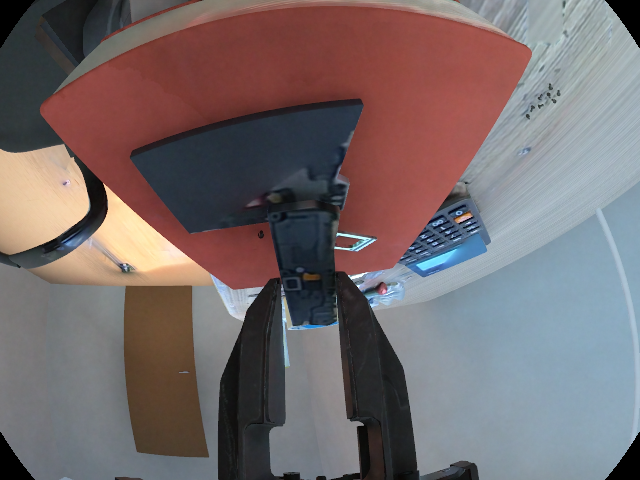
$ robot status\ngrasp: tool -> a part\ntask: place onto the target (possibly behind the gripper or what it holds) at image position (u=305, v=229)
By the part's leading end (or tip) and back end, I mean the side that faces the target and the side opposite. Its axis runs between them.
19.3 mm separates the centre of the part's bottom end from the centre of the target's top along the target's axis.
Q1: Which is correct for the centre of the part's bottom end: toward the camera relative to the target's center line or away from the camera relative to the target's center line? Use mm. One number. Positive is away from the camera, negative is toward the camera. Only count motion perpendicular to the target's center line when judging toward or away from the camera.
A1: 1
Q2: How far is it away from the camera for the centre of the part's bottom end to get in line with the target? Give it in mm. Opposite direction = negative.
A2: -1
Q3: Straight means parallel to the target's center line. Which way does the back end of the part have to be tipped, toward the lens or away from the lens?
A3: Away from the lens
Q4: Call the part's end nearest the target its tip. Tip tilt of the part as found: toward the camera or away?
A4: As found, the tip is tilted 24° away from the camera.
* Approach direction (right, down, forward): [-0.14, -0.90, 0.40]
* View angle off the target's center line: 63°
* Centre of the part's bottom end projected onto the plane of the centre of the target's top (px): [304, 230]
